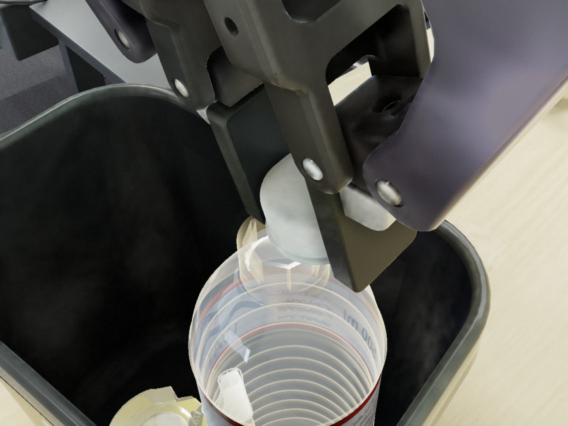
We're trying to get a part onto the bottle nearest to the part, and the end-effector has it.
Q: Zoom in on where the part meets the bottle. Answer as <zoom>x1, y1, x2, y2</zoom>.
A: <zoom>190, 90, 470, 370</zoom>
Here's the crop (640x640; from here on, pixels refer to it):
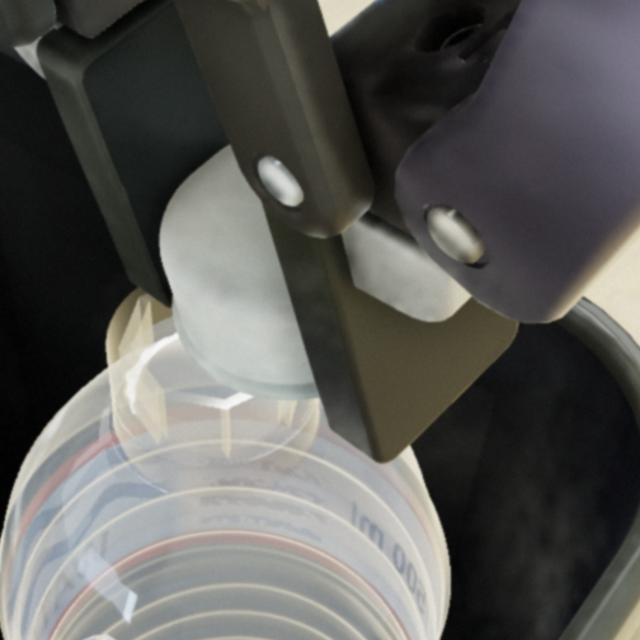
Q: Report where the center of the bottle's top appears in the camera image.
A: (212, 336)
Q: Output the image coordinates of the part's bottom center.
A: (308, 289)
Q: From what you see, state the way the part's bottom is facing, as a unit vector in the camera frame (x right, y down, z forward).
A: [0.22, 0.64, 0.73]
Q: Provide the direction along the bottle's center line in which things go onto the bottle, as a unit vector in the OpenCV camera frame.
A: [0.03, 0.69, 0.72]
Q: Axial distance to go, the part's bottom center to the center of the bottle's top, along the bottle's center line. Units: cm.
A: 1.59 cm
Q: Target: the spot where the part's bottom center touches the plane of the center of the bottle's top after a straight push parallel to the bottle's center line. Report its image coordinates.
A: (305, 385)
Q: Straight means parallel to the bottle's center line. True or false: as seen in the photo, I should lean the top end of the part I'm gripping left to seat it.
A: False
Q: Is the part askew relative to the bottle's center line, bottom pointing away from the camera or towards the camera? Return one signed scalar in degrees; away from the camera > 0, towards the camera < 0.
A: 3
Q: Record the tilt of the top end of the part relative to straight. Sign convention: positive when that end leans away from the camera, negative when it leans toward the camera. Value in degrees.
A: -3°
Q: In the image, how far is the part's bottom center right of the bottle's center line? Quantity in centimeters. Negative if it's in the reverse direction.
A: 1.07
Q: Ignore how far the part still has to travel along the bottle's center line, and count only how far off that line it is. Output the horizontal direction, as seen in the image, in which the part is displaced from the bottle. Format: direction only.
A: right
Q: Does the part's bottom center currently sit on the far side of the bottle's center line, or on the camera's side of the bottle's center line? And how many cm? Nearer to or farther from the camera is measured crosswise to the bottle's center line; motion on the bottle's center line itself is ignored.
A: 0.76 cm to the camera's side
